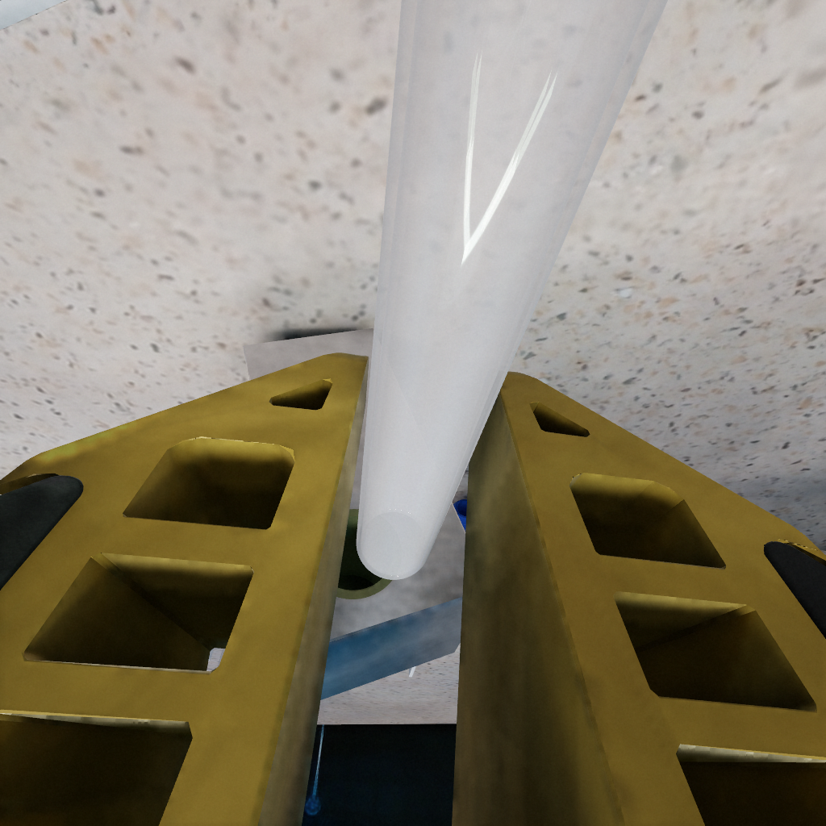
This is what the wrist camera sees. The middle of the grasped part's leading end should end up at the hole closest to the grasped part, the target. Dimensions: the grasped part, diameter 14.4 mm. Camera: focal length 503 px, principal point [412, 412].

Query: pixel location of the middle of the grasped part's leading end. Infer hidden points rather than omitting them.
[393, 543]
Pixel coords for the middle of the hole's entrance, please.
[353, 551]
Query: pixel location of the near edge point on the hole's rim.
[348, 590]
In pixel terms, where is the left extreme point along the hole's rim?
[314, 547]
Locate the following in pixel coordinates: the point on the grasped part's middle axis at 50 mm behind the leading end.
[433, 384]
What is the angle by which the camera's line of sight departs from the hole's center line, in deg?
26 degrees
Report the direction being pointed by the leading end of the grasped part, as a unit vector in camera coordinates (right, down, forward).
[-0.12, 0.57, 0.81]
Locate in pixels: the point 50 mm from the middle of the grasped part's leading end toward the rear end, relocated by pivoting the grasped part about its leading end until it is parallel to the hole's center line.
[429, 352]
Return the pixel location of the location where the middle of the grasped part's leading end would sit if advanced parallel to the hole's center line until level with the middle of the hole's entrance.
[387, 573]
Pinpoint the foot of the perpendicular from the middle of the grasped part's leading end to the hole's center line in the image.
[356, 519]
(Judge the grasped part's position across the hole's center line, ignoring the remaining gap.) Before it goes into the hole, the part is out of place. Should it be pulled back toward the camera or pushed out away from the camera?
Pushed out
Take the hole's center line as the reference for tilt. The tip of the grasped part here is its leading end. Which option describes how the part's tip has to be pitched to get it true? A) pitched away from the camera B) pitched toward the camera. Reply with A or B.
B
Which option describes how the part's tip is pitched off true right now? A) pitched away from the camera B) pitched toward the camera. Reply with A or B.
A
